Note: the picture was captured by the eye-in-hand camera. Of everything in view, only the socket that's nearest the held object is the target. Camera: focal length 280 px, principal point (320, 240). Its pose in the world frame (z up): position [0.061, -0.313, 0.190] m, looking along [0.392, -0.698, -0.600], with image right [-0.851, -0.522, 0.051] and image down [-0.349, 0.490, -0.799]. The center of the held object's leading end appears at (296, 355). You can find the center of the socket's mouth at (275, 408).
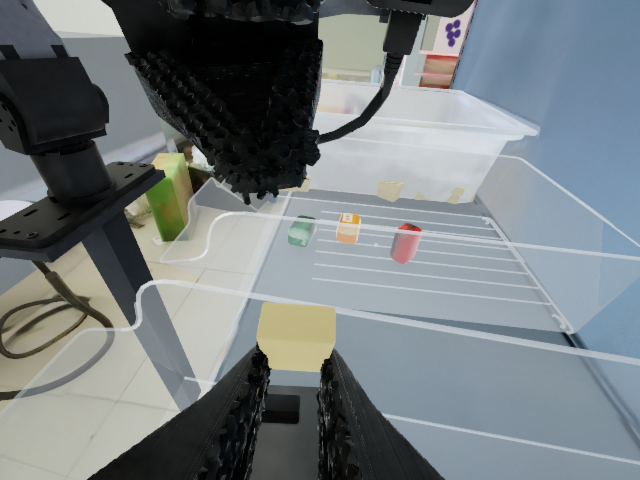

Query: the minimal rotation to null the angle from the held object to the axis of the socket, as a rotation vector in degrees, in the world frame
[12, 9, 0]
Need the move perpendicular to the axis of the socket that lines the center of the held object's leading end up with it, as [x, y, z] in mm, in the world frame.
[10.5, 2.3, 0.0]
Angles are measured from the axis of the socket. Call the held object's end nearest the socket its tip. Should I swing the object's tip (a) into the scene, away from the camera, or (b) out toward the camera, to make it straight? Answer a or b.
b
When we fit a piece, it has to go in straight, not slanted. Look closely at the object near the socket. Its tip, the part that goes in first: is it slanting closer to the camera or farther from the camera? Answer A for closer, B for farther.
B
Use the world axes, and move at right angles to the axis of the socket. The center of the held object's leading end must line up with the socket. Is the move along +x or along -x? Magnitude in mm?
+x, 11 mm
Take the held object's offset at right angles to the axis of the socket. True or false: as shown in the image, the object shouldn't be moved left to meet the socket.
False
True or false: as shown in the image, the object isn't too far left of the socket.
True
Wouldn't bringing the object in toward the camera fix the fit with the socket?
No
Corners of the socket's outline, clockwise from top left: (254, 393), (300, 395), (298, 424), (249, 422)
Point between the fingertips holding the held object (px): (295, 358)
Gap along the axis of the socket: 53 mm
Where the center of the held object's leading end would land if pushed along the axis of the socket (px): (296, 416)
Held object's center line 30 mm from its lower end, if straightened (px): (296, 299)
